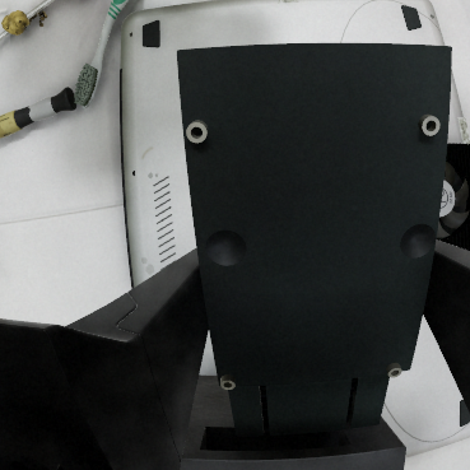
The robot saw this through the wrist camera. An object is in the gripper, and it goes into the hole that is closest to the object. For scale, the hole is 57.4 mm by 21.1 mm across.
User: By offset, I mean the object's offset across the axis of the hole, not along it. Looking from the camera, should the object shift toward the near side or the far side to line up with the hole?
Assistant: Near side

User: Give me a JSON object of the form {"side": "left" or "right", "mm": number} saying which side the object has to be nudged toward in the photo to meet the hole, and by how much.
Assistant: {"side": "left", "mm": 12.6}

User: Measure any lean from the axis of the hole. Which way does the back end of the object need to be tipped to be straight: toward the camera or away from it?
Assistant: The back end needs to be tipped away from the camera.

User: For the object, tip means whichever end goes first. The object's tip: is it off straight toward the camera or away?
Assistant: Away, by 28°.

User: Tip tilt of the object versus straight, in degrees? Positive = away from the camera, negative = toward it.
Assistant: +28°
